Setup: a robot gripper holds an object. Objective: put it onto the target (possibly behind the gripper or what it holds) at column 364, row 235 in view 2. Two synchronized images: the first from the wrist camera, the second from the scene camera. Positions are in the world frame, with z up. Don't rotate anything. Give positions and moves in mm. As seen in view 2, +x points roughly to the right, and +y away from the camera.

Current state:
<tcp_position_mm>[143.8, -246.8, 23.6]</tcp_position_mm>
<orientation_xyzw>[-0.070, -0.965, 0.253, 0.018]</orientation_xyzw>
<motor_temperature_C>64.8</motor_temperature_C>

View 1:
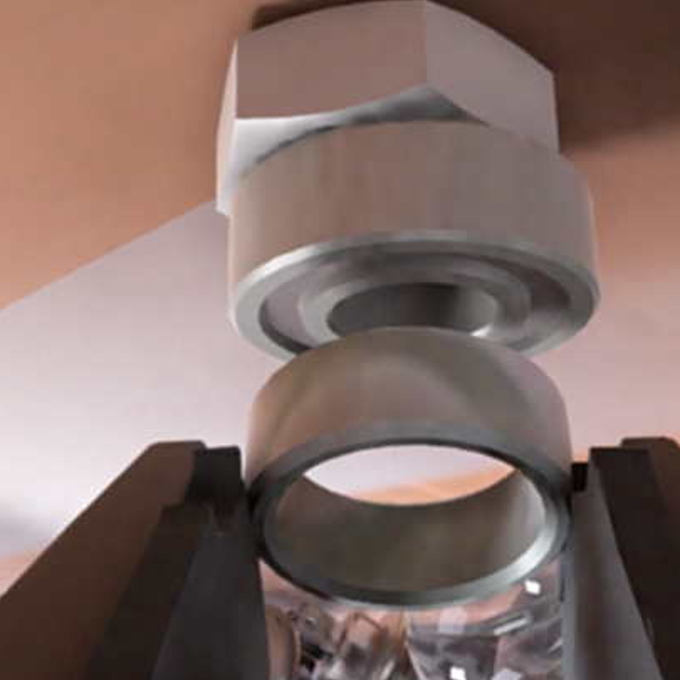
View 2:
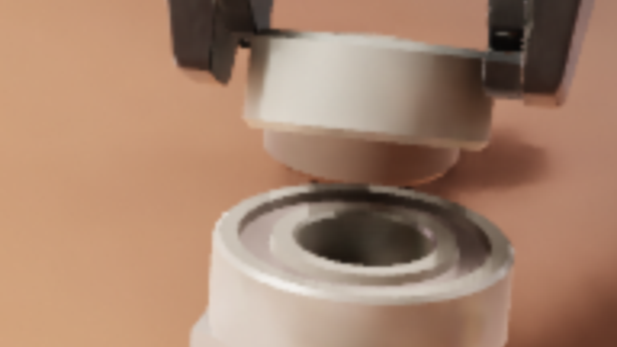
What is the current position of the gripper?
[143.8, -246.8, 23.6]
